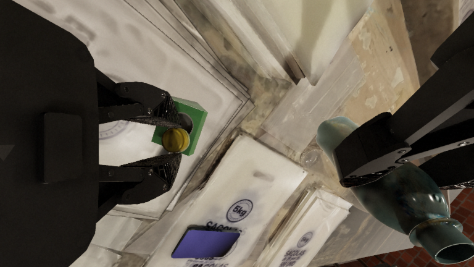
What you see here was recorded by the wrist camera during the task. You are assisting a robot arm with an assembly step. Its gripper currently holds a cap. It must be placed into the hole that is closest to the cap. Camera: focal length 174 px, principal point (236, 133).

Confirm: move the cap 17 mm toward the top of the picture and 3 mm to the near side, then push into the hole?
No. Tilt the cap's back end 5° toward the bottom of the picture, pivoting on its leading end. Then make that move, and slide it straight in.
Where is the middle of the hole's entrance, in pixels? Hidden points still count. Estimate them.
(180, 125)
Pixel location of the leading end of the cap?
(178, 140)
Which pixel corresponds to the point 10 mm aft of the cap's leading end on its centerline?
(174, 140)
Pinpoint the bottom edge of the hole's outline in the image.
(182, 137)
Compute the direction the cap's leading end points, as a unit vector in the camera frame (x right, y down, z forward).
[0.12, 0.03, 0.99]
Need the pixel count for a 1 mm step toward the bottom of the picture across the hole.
0.9
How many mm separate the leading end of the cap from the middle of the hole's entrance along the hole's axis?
Unclear at this size: about 0 to 13 mm. A closer look would settle it.
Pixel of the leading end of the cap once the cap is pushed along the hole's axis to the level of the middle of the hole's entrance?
(179, 139)
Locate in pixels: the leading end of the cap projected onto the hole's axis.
(179, 125)
